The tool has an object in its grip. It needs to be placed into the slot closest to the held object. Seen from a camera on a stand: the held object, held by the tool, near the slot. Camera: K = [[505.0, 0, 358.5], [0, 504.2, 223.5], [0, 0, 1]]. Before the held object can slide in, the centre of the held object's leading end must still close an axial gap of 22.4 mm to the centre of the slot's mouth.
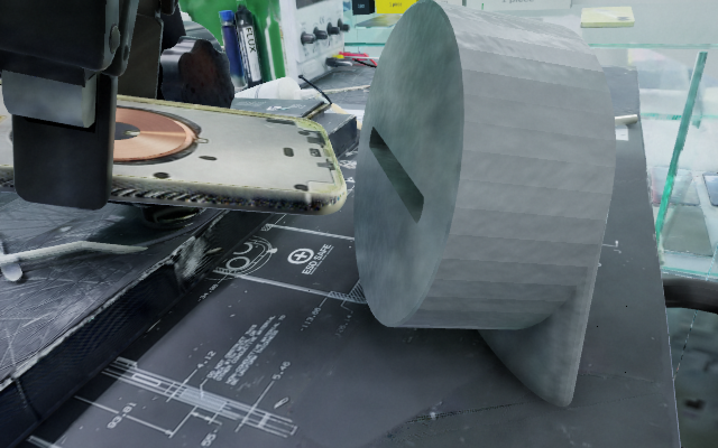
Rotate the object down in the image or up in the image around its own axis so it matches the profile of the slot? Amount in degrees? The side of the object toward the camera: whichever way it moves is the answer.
Up, 2°

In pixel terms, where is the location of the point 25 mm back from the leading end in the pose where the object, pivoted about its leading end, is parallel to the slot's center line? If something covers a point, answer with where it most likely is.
(266, 154)

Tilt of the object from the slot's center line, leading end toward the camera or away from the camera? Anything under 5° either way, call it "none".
none

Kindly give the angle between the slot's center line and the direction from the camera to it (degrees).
73°

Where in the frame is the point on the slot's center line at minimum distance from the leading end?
(334, 161)

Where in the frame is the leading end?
(335, 161)

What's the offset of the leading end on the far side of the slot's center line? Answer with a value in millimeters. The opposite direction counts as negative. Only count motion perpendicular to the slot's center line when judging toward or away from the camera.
-2

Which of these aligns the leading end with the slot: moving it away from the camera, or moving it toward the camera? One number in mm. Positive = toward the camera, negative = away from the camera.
-2

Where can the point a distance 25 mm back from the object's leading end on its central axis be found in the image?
(266, 154)

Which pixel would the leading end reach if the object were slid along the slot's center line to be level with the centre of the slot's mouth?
(393, 167)
